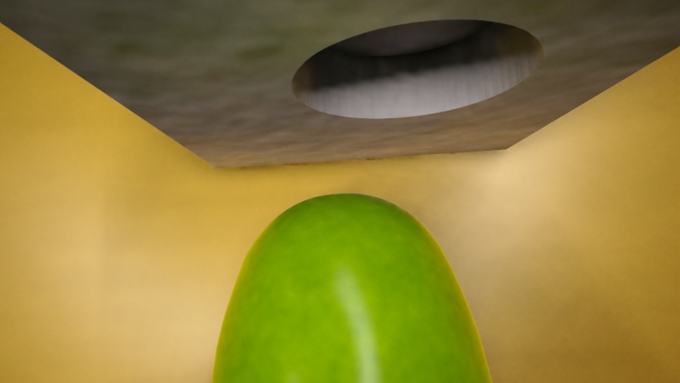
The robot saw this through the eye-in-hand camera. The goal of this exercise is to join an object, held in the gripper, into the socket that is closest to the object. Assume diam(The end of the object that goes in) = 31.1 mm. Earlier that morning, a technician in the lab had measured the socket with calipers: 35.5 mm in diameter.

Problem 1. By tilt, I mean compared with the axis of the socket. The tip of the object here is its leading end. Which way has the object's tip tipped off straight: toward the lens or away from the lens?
Away from the lens, by 5.3°.
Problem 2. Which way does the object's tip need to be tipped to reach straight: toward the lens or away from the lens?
Toward the lens, by 5.3°.
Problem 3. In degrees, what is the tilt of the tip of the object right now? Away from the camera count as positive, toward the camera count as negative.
+5.3°
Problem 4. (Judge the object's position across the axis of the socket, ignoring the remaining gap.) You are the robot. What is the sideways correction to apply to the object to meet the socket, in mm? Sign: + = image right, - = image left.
+12.0 mm
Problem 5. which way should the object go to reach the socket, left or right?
right
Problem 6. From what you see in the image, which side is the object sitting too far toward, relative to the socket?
The left
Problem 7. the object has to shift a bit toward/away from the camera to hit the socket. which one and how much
toward, 1.5 mm
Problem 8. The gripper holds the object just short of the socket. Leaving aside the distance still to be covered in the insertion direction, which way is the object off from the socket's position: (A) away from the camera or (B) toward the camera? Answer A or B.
A
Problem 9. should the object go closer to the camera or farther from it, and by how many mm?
closer to the camera, 1.5 mm
